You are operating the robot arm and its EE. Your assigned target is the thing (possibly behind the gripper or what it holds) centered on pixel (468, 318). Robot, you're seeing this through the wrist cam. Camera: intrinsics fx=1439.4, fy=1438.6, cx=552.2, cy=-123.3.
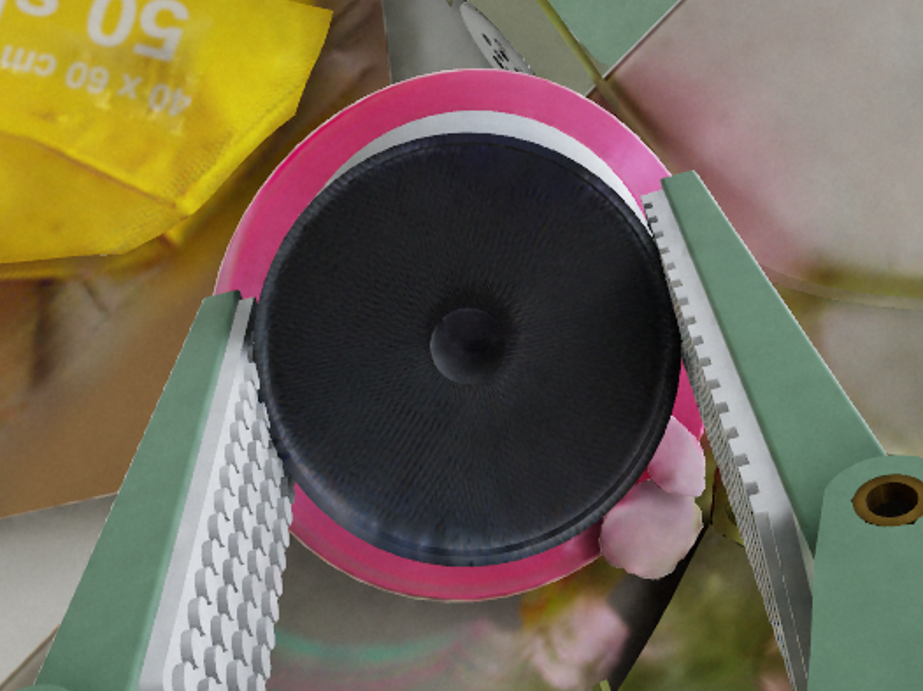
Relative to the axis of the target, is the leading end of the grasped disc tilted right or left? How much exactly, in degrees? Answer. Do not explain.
right, 1 degree
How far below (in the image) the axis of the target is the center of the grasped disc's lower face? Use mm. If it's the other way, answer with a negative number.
0.4
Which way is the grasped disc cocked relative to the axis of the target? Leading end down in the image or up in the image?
up
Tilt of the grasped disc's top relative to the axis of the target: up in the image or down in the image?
down
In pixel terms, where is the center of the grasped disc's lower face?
(474, 300)
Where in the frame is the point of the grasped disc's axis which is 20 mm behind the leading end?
(468, 341)
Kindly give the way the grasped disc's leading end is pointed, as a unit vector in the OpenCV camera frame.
[-0.02, 0.05, 1.00]
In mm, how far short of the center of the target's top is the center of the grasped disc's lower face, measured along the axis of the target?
Unclear from nearly end-on: about 26 to 50 mm. A side view would settle it.
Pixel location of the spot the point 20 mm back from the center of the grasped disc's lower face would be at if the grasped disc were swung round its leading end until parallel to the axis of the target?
(474, 284)
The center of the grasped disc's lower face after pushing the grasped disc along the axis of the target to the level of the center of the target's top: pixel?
(474, 320)
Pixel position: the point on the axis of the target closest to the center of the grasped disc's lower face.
(467, 297)
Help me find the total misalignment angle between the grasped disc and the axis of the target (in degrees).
19 degrees
